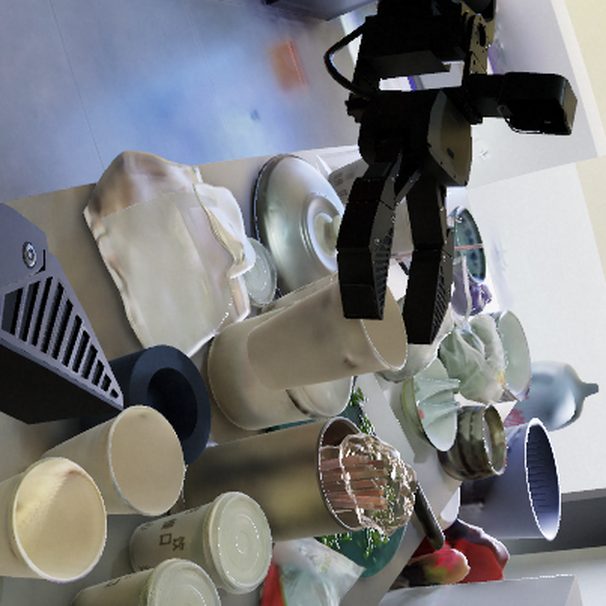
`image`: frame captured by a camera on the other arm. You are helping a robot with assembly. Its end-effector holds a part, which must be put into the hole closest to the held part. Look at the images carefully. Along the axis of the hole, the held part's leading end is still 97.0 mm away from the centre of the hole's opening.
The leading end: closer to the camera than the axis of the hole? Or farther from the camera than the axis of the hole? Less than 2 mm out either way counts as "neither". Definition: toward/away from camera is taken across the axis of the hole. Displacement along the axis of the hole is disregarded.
farther

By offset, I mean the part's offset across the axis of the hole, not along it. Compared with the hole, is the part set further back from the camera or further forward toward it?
Further back

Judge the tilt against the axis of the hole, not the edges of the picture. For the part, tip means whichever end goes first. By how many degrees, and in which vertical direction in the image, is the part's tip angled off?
6° down

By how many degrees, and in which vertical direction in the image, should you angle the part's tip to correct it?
6° up

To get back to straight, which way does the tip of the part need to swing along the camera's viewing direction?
Away from the camera
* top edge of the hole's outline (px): (163, 367)
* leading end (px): (267, 359)
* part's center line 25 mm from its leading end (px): (294, 348)
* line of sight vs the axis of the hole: 50 deg
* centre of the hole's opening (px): (173, 404)
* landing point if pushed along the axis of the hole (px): (172, 384)
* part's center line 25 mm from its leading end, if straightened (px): (294, 352)
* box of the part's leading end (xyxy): [246, 327, 286, 391]
